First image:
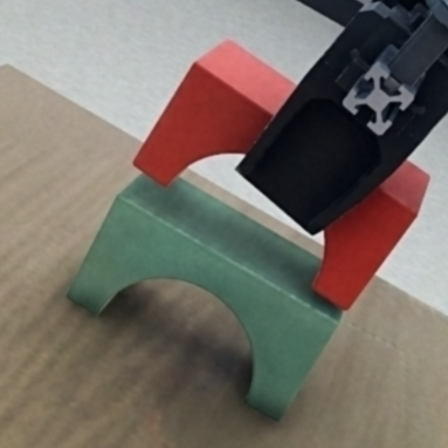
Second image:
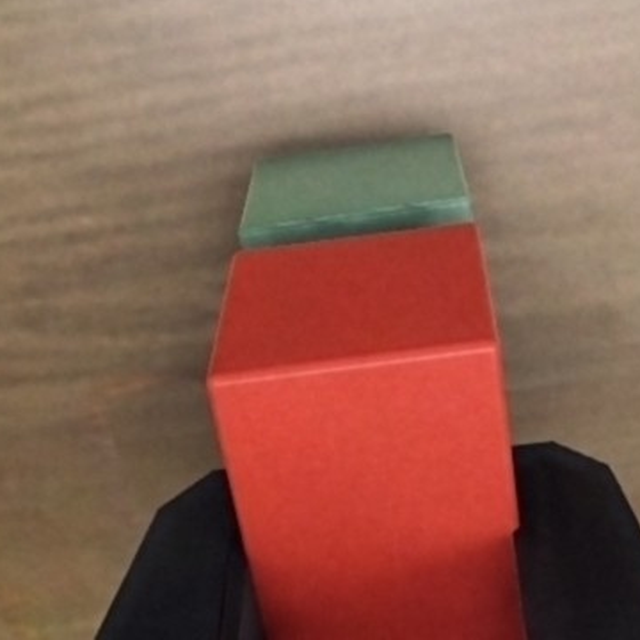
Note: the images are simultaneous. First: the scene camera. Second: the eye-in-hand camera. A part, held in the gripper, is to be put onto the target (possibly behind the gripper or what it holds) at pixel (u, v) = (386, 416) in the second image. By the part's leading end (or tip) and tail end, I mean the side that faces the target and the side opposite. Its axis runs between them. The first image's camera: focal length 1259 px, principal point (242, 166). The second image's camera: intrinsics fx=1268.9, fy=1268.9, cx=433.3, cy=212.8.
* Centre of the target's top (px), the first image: (241, 237)
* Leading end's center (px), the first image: (252, 218)
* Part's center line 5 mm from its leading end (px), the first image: (263, 202)
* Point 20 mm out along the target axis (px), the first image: (280, 168)
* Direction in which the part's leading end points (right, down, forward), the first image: [-0.51, 0.78, 0.36]
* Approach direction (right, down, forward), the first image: [-0.45, 0.83, 0.33]
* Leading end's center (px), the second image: (387, 437)
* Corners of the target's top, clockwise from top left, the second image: (234, 228), (472, 194), (521, 583), (310, 614)
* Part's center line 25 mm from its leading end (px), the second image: (390, 564)
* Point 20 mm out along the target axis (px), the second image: (391, 497)
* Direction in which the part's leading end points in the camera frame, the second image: [-0.05, -0.42, 0.91]
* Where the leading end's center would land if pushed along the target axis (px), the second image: (386, 416)
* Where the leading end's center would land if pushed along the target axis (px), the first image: (241, 237)

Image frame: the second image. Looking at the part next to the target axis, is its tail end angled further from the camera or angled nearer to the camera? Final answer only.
Further

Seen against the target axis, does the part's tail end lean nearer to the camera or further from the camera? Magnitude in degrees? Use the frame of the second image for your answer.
Further, 5°

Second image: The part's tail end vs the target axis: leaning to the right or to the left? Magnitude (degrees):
Left, 1°
